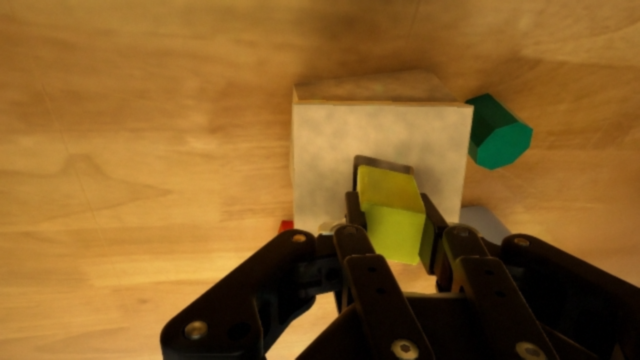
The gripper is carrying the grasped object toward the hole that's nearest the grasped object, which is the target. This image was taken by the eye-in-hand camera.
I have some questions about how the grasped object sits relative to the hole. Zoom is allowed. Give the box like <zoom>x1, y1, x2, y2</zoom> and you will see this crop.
<zoom>300, 130, 440, 270</zoom>
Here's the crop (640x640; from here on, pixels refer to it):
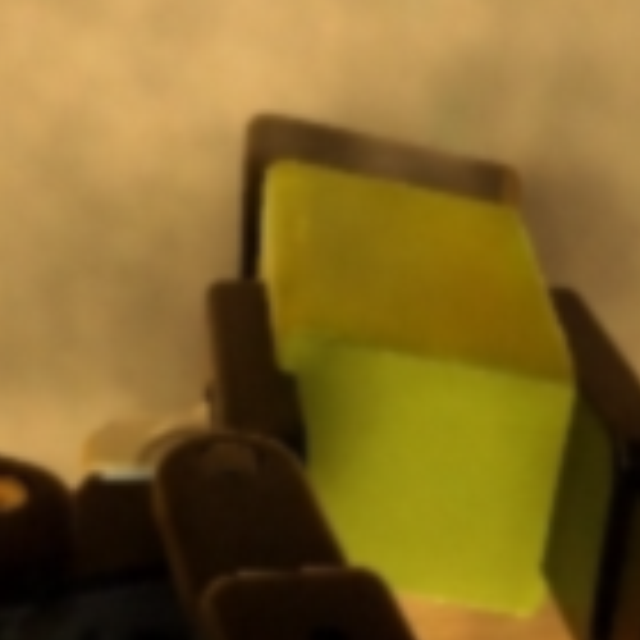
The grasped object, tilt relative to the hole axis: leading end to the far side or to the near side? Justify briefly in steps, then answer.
If it were straight, the grasped object would be seen about 19° from end-on
It's seen about 33° from end-on
Its back end leans 33 - 19 = 14° to the far side, so its leading end points to the near side
Answer: Near side
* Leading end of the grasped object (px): (381, 291)
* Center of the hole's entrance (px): (376, 270)
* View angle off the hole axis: 19°
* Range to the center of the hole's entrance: 19.1 cm
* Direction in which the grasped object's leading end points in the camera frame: [0.05, -0.50, 0.87]
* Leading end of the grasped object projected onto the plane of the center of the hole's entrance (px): (375, 268)
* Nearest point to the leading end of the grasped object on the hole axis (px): (382, 293)
